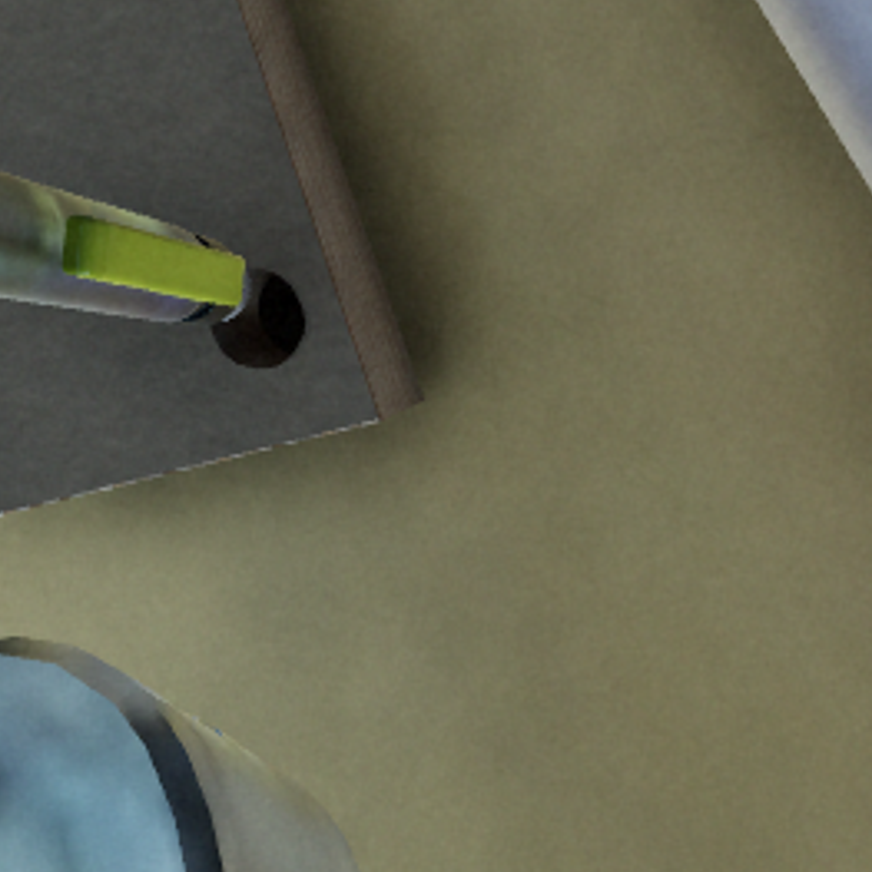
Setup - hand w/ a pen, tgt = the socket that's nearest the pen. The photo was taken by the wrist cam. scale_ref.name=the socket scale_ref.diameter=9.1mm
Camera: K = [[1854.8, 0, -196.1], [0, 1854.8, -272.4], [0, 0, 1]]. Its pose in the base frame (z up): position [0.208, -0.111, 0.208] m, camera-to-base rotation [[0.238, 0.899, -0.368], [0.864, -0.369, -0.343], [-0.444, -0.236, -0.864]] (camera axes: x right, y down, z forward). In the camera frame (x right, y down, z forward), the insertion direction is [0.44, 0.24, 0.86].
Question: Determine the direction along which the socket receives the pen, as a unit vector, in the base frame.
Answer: [0.00, 0.00, -1.00]
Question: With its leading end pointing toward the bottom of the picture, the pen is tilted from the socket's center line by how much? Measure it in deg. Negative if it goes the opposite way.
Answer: 5
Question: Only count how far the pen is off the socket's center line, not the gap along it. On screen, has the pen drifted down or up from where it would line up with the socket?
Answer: Up
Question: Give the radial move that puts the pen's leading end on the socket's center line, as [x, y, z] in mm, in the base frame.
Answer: [3.4, 0.5, 0.0]
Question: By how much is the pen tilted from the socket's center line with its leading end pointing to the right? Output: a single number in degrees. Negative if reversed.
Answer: 1
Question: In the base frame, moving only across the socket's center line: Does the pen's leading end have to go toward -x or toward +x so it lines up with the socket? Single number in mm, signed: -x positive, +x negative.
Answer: -3.4
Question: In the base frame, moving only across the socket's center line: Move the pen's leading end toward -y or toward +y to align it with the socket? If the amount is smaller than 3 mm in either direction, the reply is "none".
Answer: none
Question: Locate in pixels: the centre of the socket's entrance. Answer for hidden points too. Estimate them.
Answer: [255, 318]
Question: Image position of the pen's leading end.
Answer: [217, 285]
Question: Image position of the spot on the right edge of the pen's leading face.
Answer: [252, 285]
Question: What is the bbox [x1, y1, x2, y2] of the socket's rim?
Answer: [208, 268, 304, 368]
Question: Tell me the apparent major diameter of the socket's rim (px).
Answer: 104
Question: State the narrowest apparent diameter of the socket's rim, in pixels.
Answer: 93
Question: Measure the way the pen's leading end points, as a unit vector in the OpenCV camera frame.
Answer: [0.45, 0.31, 0.84]
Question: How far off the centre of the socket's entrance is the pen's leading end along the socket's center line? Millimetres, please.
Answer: Hard to tell when looking along the axis: roughly 2 to 22 mm. A side view would help.
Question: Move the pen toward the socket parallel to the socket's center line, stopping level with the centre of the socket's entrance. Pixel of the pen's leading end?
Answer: [239, 283]
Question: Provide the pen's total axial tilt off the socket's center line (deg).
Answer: 5
